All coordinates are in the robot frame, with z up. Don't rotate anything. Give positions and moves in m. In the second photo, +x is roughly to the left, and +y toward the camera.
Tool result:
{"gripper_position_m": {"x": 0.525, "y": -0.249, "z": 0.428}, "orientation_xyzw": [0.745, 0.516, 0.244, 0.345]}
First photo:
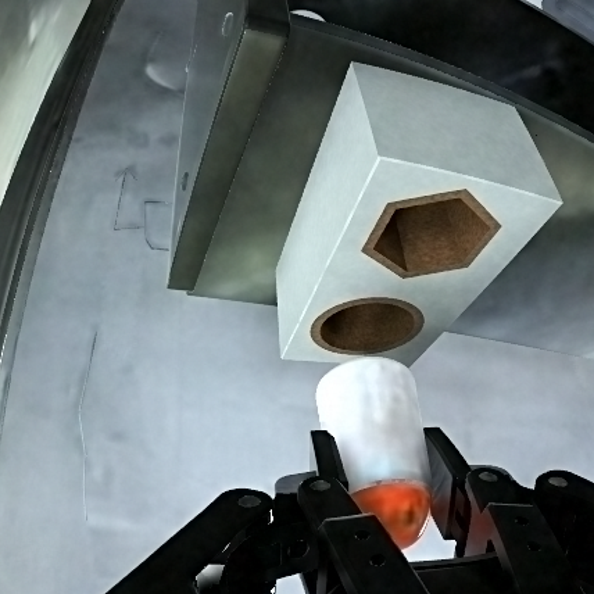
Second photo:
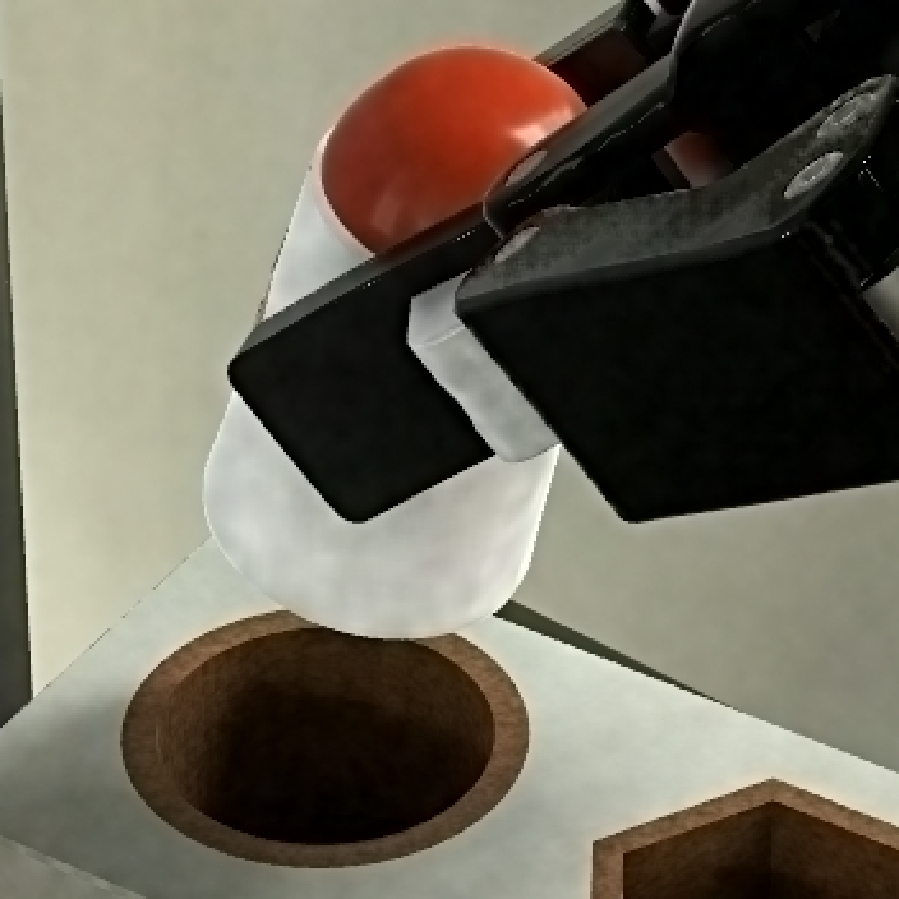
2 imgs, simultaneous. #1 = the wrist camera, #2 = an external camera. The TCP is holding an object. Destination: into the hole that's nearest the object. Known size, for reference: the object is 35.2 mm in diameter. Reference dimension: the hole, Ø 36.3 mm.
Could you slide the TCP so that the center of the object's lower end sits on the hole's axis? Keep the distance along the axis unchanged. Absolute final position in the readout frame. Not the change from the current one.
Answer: {"x": 0.529, "y": -0.246, "z": 0.428}
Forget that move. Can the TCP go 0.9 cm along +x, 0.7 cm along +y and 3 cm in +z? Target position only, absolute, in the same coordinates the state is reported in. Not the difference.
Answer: {"x": 0.534, "y": -0.242, "z": 0.458}
